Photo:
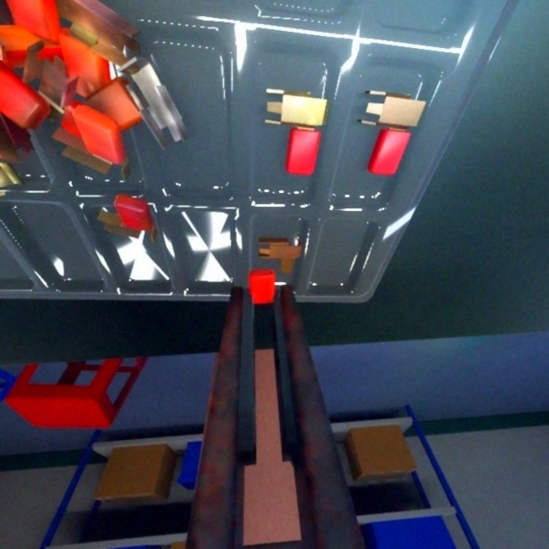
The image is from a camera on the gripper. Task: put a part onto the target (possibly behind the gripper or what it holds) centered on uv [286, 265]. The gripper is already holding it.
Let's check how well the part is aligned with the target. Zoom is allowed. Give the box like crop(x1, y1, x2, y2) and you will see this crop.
crop(210, 200, 330, 320)
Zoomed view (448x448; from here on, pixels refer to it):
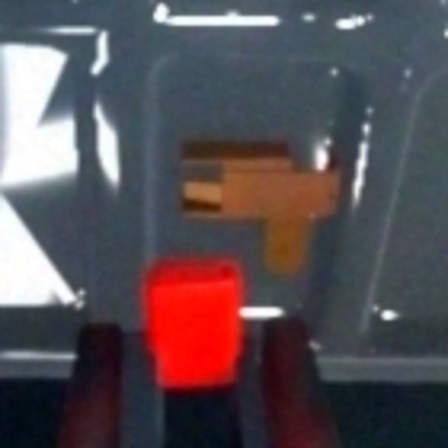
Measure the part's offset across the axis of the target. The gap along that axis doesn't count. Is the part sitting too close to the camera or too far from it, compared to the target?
Too close
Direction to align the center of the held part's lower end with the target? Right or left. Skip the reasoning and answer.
right
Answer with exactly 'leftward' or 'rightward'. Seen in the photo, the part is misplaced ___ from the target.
leftward
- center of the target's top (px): [285, 244]
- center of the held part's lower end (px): [193, 311]
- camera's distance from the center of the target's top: 8.8 cm
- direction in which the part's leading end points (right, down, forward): [-0.08, -0.53, 0.84]
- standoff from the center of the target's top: 13.7 mm
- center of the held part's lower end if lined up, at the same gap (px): [301, 332]
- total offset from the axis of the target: 10.5 mm
